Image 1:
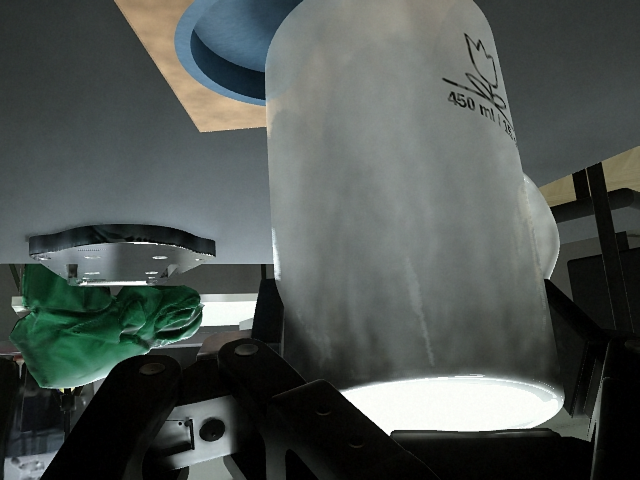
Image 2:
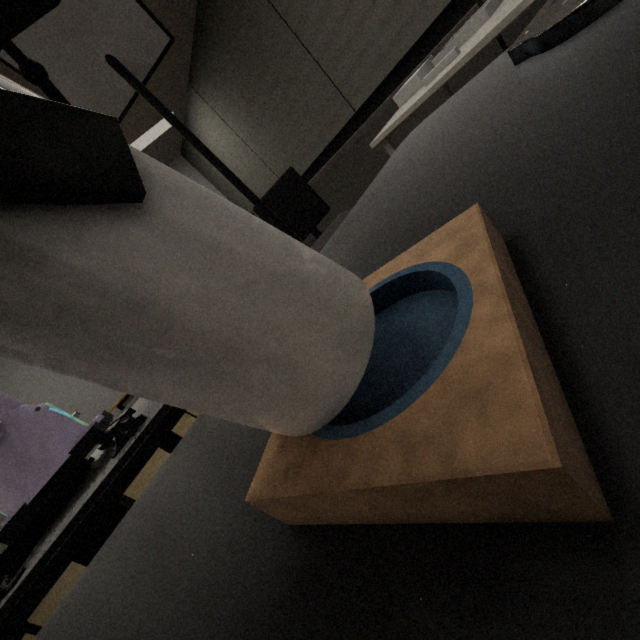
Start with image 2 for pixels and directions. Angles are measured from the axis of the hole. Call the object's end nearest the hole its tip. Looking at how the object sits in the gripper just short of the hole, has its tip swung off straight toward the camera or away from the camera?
Its tip has swung 16° away from the camera.
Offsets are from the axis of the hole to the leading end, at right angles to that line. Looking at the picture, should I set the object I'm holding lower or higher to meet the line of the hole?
higher
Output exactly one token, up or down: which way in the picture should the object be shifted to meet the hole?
up
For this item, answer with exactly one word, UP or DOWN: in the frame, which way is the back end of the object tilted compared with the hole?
DOWN
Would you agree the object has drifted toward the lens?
No
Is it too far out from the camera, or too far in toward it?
Too far out from the camera, 15.9 mm.
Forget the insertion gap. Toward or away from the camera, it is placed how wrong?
Too far away from the camera
